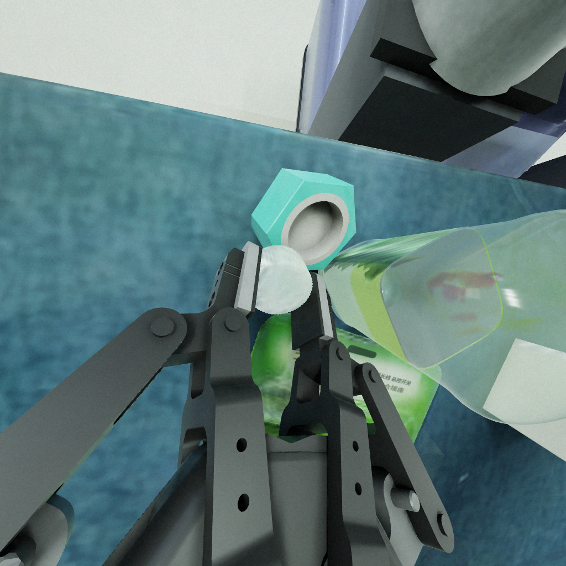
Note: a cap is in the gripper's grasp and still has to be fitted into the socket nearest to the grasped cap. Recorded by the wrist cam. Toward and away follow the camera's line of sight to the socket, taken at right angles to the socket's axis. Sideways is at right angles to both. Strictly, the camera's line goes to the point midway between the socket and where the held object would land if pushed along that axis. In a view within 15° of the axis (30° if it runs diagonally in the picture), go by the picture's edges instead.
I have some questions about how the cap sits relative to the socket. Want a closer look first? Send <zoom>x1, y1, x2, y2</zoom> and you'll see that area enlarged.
<zoom>200, 150, 440, 390</zoom>
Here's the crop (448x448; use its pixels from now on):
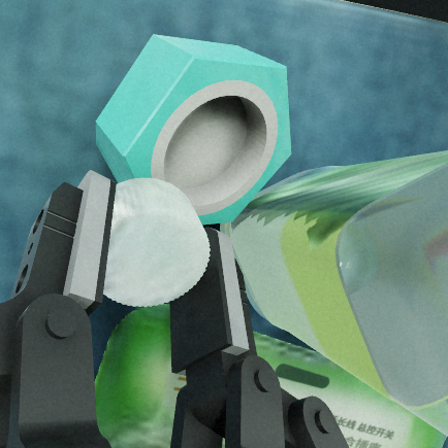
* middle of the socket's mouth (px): (217, 155)
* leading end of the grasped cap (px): (141, 227)
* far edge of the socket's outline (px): (239, 188)
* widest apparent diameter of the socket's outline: 122 px
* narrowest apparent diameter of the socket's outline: 88 px
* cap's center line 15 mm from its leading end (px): (149, 258)
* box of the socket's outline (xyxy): [164, 95, 266, 205]
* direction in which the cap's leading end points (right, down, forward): [-0.17, -0.58, 0.80]
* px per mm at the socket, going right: 3.5
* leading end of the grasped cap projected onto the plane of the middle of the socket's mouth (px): (135, 218)
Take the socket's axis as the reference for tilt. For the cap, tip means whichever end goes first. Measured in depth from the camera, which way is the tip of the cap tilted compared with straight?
Away from the camera
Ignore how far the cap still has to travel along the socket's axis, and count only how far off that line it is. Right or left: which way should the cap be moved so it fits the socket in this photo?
right
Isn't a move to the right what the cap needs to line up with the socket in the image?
Yes
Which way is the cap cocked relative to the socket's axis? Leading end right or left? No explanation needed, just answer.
right
